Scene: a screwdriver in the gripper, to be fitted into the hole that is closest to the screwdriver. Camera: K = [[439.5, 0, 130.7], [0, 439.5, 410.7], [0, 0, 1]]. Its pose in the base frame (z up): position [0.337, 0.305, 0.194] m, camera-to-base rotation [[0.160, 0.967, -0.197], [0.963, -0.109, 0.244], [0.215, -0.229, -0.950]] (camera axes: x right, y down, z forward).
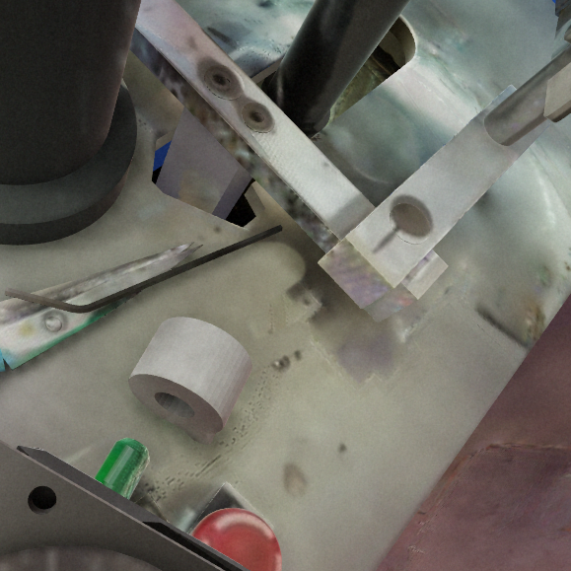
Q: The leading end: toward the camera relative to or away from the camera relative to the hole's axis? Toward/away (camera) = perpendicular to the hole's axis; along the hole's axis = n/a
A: Toward
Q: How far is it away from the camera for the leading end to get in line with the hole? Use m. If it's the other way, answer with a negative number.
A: 0.0022
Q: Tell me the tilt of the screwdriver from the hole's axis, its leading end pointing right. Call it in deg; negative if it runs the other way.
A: 0
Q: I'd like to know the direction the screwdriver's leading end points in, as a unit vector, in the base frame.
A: [-0.78, 0.62, 0.00]
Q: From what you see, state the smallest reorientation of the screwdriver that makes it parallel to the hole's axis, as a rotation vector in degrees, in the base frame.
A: [0, 0, 0]
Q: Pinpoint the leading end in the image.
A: (137, 442)
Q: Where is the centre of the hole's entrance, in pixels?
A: (174, 405)
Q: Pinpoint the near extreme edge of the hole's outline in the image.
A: (178, 398)
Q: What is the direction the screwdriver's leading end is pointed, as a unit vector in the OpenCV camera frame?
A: [0.48, -0.83, 0.30]
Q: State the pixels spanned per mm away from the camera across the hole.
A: 0.9
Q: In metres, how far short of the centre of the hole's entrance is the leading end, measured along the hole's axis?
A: 0.0220 m
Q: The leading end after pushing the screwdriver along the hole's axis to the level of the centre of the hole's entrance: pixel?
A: (162, 397)
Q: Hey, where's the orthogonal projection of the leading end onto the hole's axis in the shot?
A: (149, 451)
